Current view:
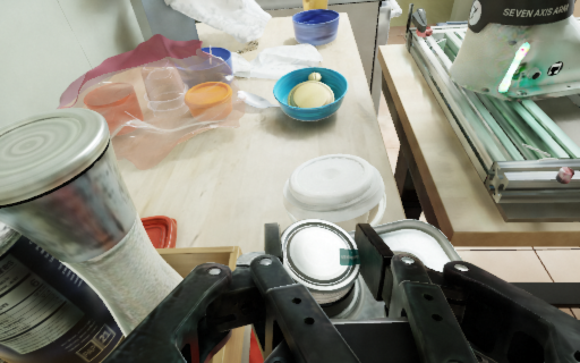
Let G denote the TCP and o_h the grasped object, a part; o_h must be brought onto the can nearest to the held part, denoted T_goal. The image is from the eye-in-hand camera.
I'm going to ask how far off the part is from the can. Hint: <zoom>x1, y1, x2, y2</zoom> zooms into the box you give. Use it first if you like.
<zoom>220, 223, 360, 363</zoom>
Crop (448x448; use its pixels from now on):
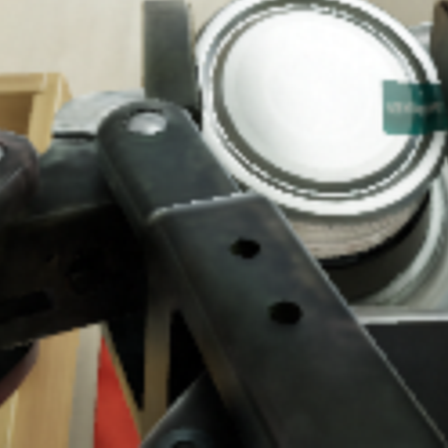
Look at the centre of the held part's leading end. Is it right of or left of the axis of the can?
left
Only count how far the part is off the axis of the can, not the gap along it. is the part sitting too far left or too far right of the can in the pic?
too far left
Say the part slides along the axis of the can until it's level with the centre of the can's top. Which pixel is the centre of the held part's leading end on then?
[304, 165]
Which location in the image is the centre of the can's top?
[320, 161]
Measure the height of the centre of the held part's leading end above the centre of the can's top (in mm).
10
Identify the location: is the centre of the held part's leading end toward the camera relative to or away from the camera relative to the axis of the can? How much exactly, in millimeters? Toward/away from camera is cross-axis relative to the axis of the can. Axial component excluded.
1 mm toward
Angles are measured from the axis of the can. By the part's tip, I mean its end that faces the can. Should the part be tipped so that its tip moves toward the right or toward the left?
Its tip should move toward the right.
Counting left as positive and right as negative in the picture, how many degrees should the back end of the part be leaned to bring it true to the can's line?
12°
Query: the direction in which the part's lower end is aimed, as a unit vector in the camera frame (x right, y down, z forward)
[-0.14, 0.71, 0.69]
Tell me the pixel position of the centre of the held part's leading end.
[302, 134]
